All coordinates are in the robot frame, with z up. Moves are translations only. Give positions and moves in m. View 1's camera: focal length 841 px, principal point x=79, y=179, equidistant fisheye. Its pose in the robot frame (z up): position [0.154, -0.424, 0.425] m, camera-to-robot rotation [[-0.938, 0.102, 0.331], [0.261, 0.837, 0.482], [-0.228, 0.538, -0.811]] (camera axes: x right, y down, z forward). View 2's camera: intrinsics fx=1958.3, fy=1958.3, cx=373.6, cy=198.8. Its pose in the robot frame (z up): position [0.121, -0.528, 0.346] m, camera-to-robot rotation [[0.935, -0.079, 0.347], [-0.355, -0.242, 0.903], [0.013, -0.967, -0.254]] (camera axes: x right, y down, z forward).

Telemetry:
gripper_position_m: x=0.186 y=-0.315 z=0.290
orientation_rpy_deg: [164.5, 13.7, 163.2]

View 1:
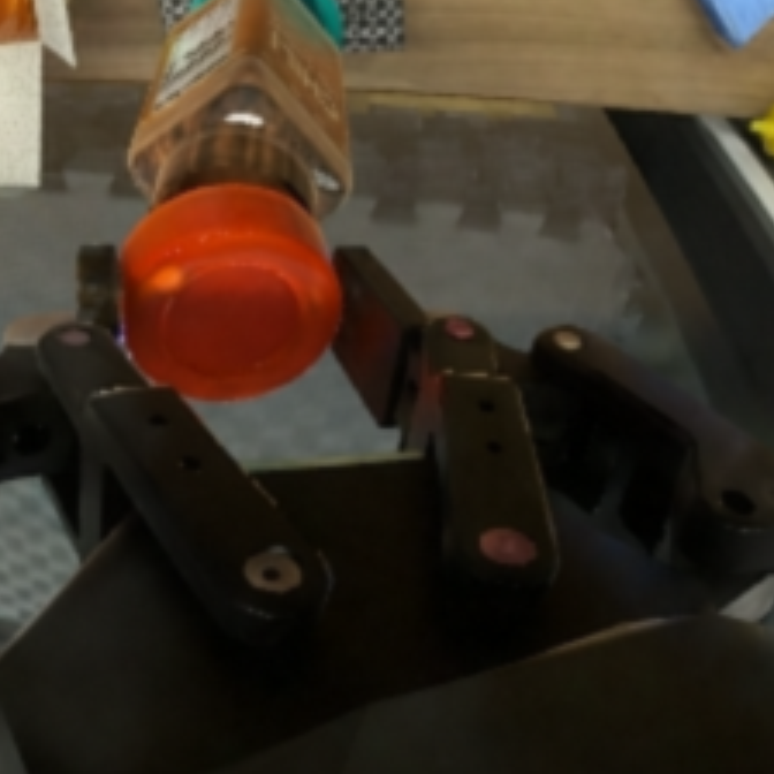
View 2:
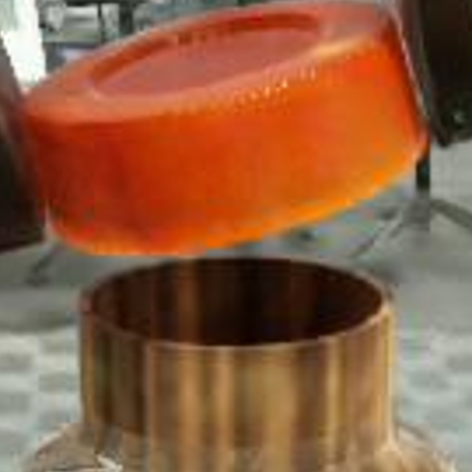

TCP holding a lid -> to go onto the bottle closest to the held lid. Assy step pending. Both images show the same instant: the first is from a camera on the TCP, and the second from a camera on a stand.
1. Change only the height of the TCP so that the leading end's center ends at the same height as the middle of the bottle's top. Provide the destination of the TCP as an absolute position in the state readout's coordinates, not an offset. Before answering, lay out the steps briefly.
Now at x=0.186 y=-0.315 z=0.290
Move by x=0.000 y=0.000 z=-0.014
x: 0.186 + 0.000 = 0.186
y: -0.315 + 0.000 = -0.315
z: 0.290 - 0.014 = 0.276
Answer: x=0.186 y=-0.315 z=0.276
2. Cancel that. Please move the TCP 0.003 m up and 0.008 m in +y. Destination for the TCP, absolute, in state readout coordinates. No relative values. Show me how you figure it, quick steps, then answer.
Now at x=0.186 y=-0.315 z=0.290
Move by x=0.000 y=0.008 z=0.003
x: 0.186 + 0.000 = 0.186
y: -0.315 + 0.008 = -0.307
z: 0.290 + 0.003 = 0.293
Answer: x=0.186 y=-0.307 z=0.293
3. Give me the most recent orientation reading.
[164.5, 13.7, 163.2]
